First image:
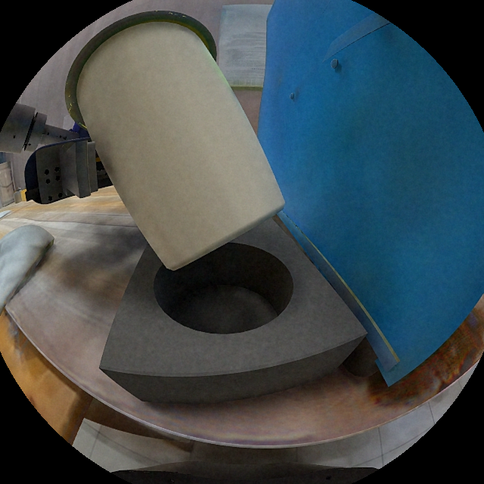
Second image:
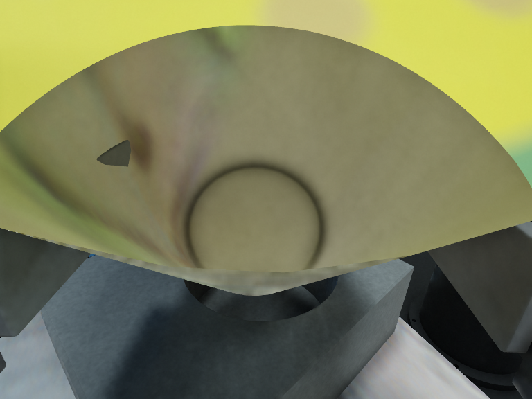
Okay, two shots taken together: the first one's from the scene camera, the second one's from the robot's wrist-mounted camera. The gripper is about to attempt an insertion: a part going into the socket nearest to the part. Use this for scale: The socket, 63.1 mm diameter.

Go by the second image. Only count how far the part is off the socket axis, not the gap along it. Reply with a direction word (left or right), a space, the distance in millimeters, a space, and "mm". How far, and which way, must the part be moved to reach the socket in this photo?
right 2.8 mm

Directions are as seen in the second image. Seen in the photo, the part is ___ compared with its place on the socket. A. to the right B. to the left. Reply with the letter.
B

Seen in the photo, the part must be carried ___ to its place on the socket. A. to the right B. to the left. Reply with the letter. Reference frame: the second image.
A

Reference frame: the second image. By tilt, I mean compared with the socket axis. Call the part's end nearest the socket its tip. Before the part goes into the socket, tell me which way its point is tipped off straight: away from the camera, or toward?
Away

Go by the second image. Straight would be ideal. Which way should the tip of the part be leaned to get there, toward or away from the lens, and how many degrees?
Toward the lens, 38°

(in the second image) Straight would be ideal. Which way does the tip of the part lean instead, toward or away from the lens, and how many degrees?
Away from the lens, 38°
